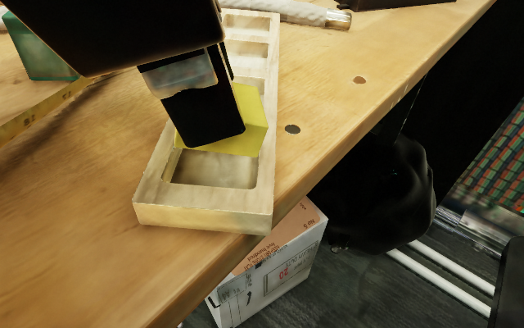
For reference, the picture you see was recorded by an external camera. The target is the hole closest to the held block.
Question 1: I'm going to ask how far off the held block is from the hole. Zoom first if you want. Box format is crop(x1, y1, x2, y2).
crop(130, 40, 310, 220)
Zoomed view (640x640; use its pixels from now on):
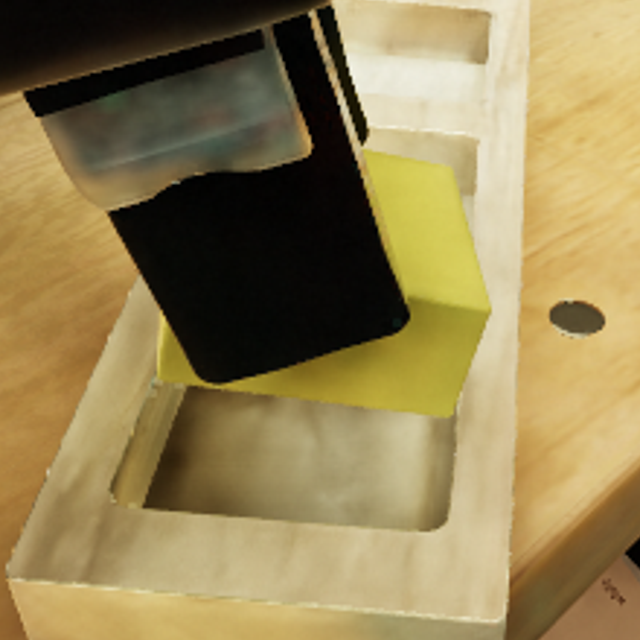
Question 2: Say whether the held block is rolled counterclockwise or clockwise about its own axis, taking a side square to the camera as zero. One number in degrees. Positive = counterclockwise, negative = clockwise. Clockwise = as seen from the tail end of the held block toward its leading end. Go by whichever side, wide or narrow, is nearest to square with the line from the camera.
13.0
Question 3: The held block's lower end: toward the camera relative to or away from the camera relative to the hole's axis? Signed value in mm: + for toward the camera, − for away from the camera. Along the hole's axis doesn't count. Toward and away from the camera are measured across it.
1
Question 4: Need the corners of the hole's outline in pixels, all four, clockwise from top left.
x=187, y=293, x=468, y=319, x=447, y=537, x=102, y=505
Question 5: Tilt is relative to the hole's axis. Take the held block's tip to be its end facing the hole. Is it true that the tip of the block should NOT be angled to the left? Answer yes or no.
yes
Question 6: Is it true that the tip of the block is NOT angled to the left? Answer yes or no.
no
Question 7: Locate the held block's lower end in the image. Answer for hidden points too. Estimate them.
x=302, y=321
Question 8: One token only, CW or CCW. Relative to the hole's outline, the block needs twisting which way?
CW
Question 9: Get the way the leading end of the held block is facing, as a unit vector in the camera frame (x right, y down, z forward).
[-0.31, 0.71, 0.63]
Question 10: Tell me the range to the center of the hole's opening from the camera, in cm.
14.1 cm
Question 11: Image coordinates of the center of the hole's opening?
x=304, y=403
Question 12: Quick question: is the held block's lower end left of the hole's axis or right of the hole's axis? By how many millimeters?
0 mm
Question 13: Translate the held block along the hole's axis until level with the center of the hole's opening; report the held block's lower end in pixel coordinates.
x=306, y=406
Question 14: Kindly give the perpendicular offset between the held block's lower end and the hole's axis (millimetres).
1 mm
